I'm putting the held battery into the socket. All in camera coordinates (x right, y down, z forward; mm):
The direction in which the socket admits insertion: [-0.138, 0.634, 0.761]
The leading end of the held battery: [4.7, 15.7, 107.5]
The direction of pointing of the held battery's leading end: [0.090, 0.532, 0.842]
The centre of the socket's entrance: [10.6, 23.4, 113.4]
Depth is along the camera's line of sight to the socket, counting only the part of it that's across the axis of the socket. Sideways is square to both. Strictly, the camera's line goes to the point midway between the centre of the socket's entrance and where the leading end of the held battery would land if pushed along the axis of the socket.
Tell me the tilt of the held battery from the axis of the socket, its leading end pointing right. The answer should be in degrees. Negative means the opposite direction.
+9
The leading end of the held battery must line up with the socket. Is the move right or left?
Right
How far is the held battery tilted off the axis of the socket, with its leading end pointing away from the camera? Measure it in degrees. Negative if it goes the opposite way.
+12
